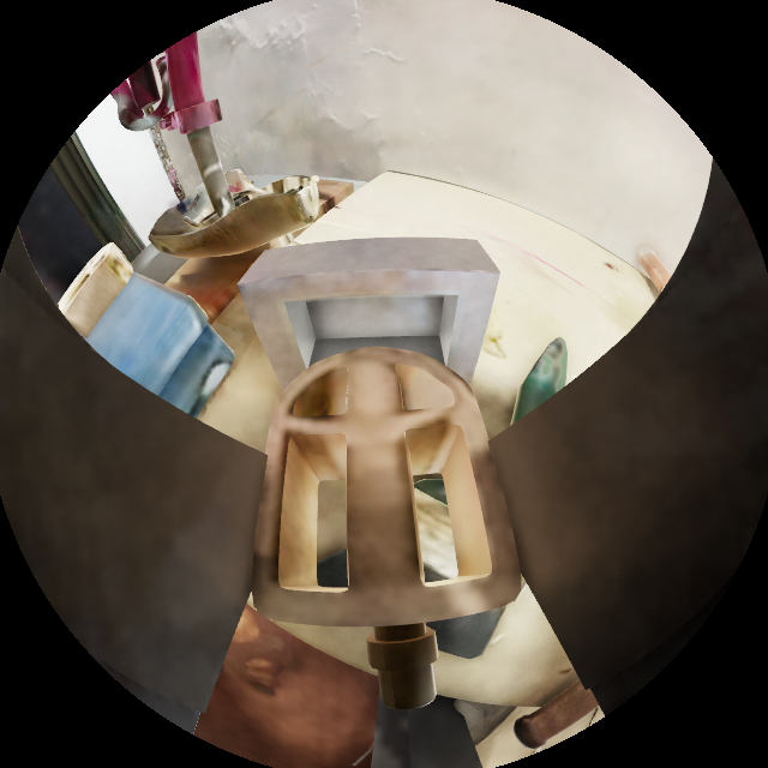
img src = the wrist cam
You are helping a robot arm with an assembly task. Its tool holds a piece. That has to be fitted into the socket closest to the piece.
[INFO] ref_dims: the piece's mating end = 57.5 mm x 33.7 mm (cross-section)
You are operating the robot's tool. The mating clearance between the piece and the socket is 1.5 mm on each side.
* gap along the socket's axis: 13 mm

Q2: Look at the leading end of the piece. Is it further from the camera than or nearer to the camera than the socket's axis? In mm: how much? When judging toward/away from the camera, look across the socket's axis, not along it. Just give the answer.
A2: 10 mm further

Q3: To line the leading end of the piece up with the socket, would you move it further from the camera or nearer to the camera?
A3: nearer

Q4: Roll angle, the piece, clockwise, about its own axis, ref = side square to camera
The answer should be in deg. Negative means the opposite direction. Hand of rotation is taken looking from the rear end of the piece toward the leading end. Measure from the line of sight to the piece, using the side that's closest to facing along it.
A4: -1
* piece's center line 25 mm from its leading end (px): (376, 438)

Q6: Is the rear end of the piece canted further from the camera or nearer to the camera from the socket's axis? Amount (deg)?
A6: 1° nearer
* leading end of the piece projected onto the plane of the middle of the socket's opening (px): (374, 356)
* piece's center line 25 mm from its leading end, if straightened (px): (371, 439)
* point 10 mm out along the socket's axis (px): (371, 355)
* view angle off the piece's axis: 49°
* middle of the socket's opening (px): (372, 336)
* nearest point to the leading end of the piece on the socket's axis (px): (371, 360)
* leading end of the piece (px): (373, 380)

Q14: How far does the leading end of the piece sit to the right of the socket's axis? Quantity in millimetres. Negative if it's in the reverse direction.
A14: 1

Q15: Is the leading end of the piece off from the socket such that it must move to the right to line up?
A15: no
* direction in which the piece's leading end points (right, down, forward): [-0.06, -0.76, 0.65]
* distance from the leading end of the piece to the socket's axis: 10 mm
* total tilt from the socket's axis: 4°
